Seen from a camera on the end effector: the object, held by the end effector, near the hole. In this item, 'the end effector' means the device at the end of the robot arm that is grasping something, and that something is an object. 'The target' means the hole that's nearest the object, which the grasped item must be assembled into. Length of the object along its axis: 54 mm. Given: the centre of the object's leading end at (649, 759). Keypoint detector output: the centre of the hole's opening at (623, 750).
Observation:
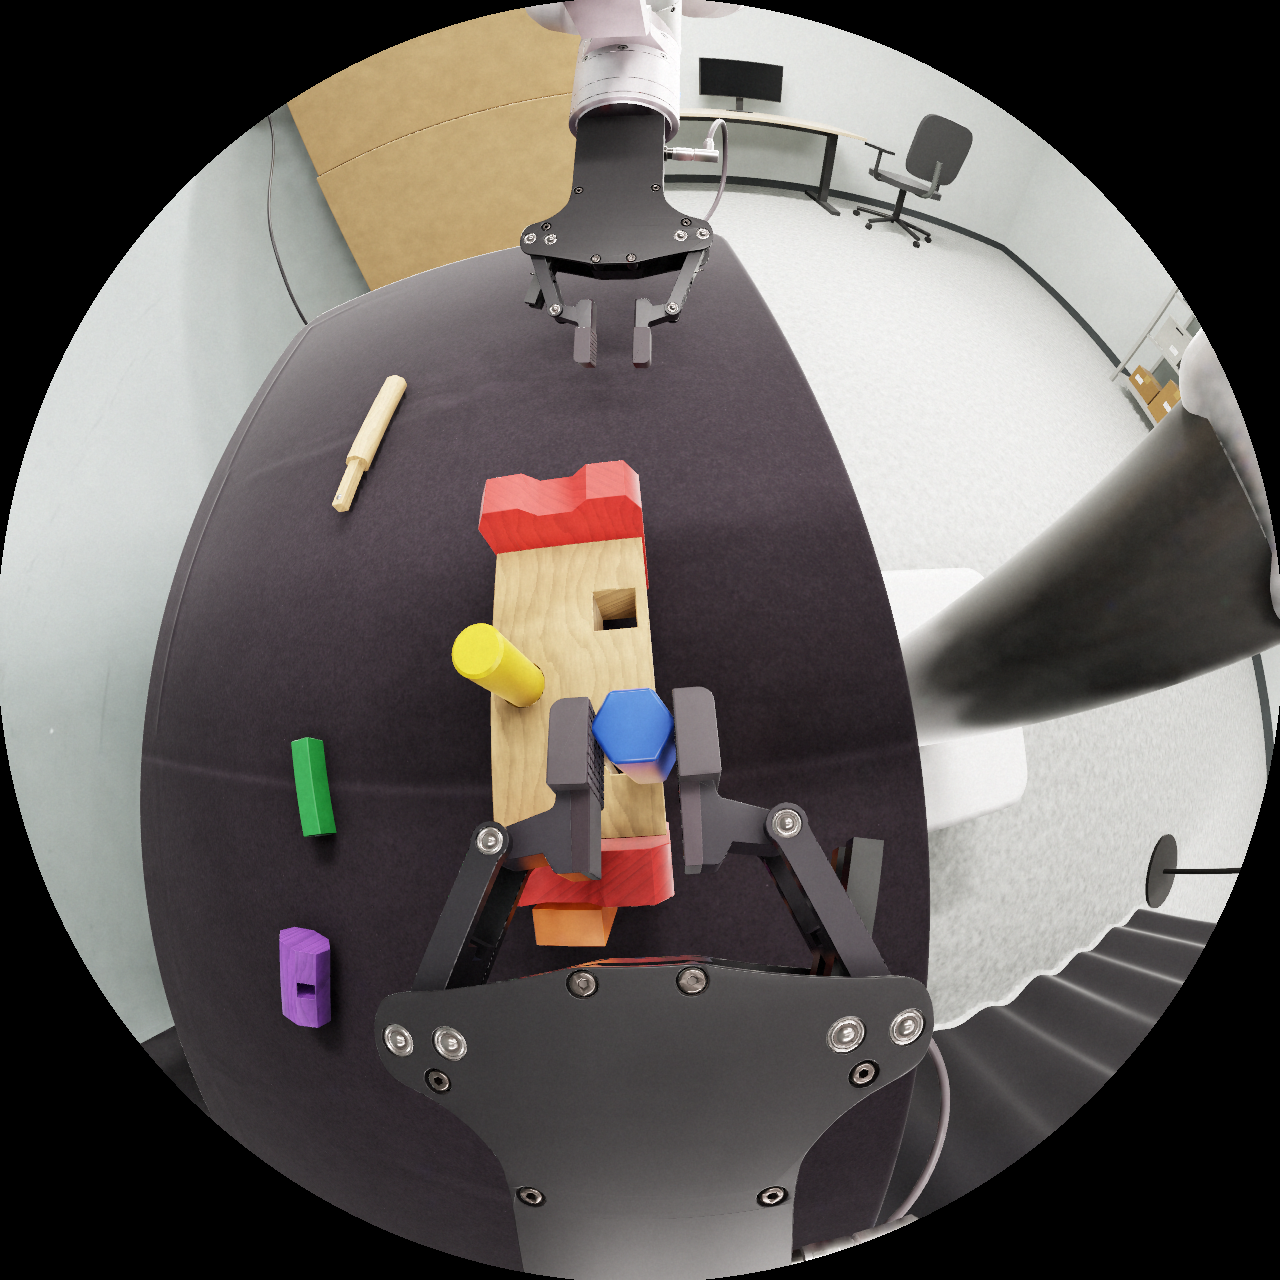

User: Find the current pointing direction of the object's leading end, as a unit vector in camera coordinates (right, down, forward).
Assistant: [0.08, 0.39, 0.92]
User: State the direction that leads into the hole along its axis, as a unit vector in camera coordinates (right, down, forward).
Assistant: [0.05, 0.32, 0.95]
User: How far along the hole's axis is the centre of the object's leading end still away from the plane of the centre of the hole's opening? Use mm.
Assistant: Unclear from nearly end-on: probably 0 to 15 mm. A look from the side would settle it.
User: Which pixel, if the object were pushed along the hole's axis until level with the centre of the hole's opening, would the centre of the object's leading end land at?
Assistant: (650, 760)
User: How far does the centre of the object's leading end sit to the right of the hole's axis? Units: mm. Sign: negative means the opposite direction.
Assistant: 9
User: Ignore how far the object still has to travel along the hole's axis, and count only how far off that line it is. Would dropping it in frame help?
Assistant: No
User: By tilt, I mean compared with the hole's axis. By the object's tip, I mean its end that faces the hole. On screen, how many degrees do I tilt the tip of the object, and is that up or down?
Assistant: 4°, up
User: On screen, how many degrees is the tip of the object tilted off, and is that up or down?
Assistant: 4°, down
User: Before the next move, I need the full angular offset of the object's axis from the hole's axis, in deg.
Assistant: 5
